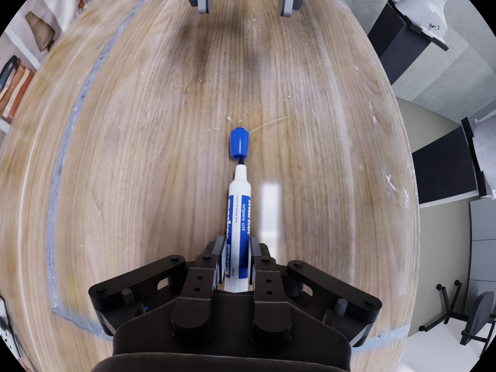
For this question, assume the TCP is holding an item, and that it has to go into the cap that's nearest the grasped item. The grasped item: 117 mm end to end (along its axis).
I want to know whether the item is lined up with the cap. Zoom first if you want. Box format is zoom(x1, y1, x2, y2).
zoom(190, 120, 290, 220)
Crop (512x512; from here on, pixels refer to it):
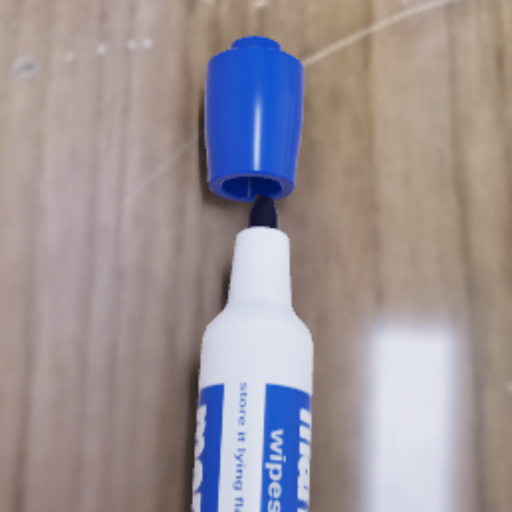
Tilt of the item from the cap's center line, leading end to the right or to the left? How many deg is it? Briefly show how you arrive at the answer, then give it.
Leading end at (261, 191)
50 mm back along its center line: (247, 481)
If it were straight, that would be at (255, 484)
The difference has a component of 7.7 px to the left
At about 6.26 px/mm, that's 7.7 / 6.26 = 1.2 mm
Its rear end leans asin(1.2 / 50) = 1° that way, so its leading end points to the right
Answer: Right, 1°
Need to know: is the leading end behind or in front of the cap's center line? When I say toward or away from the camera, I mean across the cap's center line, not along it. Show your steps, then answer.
Leading end at (261, 191), cap at (251, 188)
Gap along the axis ≈ 1.9 mm
Pushed straight in, it lands at (261, 181)
Its miss has a component of 7.2 px toward the viewer
Scale that way ≈ 2.06 px/mm
Offset = 7.2 / 2.06 = 3.5 mm
Answer: In front
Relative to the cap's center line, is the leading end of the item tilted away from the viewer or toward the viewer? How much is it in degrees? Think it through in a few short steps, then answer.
If it were straight, the item would be seen about 69° from end-on
It's seen about 65° from end-on
Its rear end leans 69 - 65 = 4° toward the viewer, so its leading end points away from the viewer
Answer: Away, 4°
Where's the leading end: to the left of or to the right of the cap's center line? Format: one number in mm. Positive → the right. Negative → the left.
+1.8
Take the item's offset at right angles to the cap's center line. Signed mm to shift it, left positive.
1.8 mm
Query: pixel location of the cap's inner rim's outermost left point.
(221, 187)
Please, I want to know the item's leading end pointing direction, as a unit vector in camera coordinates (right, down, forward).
[0.03, -0.96, 0.29]
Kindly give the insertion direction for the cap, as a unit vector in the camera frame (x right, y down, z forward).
[0.01, -0.98, 0.22]
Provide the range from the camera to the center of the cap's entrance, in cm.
18.0 cm
